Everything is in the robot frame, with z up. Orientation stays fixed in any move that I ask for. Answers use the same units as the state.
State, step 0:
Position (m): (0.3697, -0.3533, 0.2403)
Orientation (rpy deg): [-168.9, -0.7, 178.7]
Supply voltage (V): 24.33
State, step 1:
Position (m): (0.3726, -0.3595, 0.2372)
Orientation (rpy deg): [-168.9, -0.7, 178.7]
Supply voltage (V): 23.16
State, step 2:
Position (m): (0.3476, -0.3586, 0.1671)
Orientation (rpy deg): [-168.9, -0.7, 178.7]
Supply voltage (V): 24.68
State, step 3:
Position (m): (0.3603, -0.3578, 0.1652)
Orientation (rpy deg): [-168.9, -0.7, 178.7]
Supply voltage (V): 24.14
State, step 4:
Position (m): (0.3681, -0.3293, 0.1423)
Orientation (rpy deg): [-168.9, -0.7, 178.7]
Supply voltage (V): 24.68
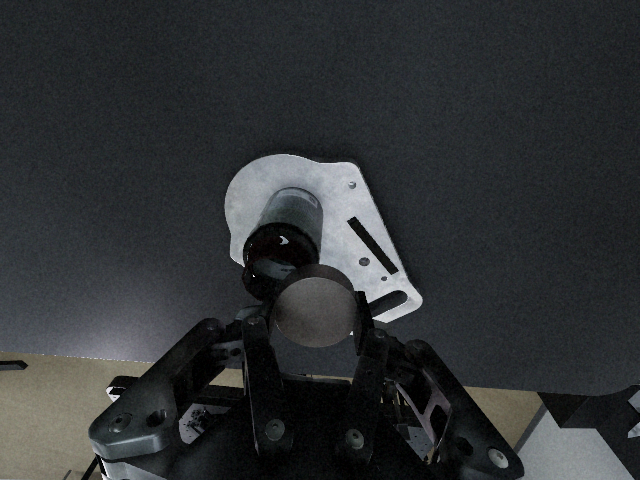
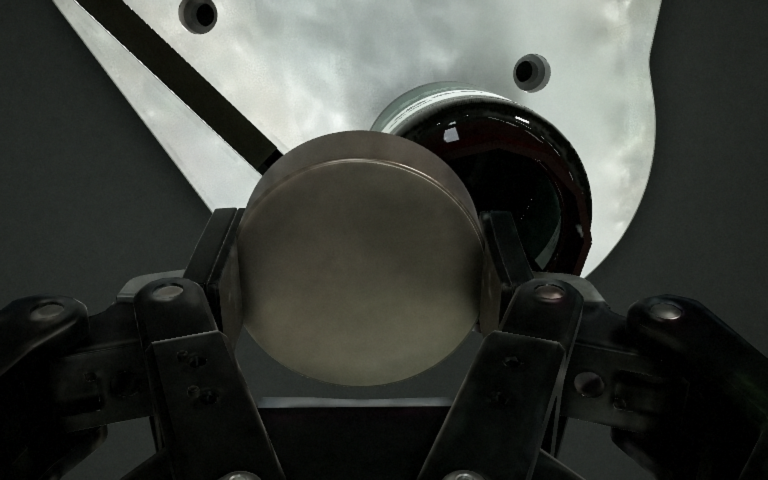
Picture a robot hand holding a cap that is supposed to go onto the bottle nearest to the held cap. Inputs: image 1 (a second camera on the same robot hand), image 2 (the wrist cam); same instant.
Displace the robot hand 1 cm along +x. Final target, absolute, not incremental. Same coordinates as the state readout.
(0.3781, -0.3293, 0.1423)

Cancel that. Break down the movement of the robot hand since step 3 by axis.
(0.0078, 0.0285, -0.0229)
